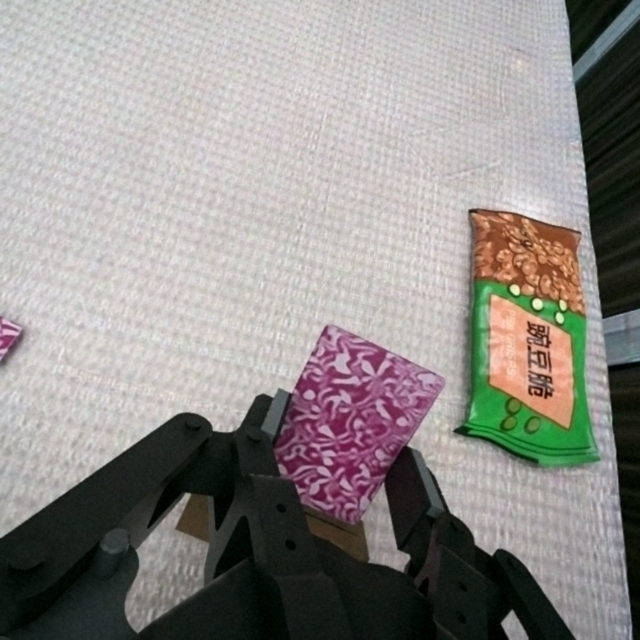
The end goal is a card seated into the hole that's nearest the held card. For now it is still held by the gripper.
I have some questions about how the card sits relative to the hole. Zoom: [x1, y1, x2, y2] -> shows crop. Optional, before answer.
[150, 300, 410, 560]
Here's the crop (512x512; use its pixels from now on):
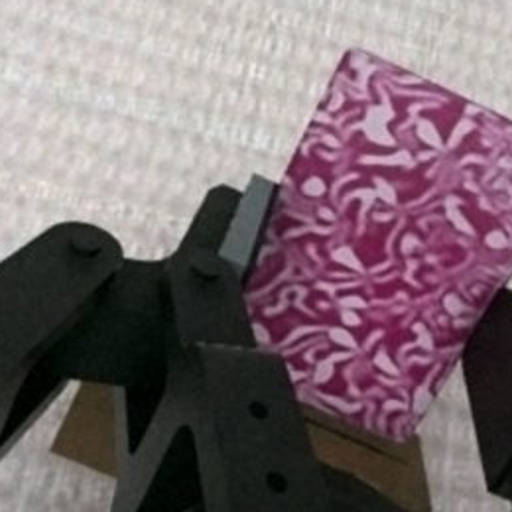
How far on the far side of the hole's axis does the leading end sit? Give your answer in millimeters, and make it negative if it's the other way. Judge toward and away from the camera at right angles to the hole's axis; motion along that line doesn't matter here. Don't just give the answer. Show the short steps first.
Leading end at (299, 402), hole at (276, 406)
Gap along the axis ≈ 2.5 mm
Pushed straight in, it lands at (295, 410)
Its miss has a component of 6.7 px away from the camera
Scale that way ≈ 2.67 px/mm
Offset = 6.7 / 2.67 = 2.5 mm
Answer: 2.5
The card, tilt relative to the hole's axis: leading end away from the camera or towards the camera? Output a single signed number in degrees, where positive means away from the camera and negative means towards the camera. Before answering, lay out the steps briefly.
If it were straight, the card would be seen about 55° from end-on
It's seen about 50° from end-on
Its rear end leans 55 - 50 = 5° towards the camera, so its leading end points away from the camera
Answer: 5
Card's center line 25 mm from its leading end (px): (343, 323)
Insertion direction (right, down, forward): [-0.44, 0.89, 0.15]
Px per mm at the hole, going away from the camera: 2.7
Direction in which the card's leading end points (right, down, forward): [-0.43, 0.87, 0.24]
